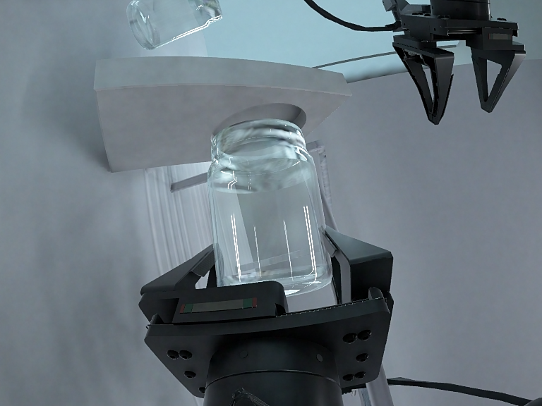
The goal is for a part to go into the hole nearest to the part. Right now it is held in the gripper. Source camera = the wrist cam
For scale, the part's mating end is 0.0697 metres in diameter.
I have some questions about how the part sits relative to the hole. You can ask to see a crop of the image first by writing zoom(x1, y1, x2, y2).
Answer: zoom(70, 20, 370, 320)
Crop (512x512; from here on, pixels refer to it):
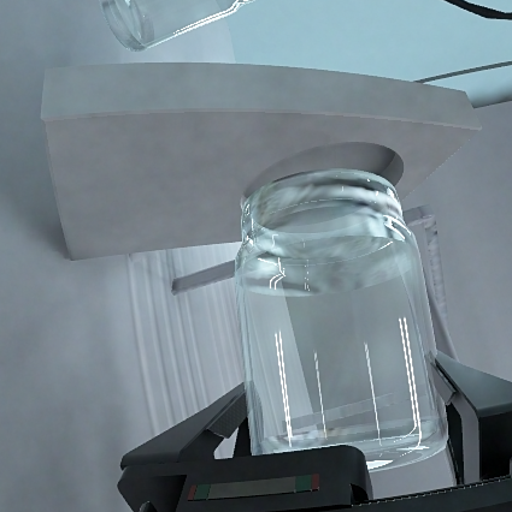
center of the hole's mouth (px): (323, 189)
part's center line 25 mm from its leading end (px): (326, 259)
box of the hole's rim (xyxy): [240, 141, 403, 226]
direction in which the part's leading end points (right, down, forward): [-0.13, -0.97, 0.21]
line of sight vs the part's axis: 65°
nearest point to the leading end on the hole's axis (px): (325, 197)
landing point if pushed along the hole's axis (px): (317, 198)

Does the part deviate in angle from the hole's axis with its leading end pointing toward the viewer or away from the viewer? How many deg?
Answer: away, 1°

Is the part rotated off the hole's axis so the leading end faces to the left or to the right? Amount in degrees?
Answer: right, 7°

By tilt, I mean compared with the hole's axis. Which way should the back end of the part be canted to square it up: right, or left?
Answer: It should be canted right.

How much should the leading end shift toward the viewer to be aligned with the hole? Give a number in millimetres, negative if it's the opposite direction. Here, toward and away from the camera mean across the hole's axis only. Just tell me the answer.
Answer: +7.4

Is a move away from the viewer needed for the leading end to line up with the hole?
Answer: no
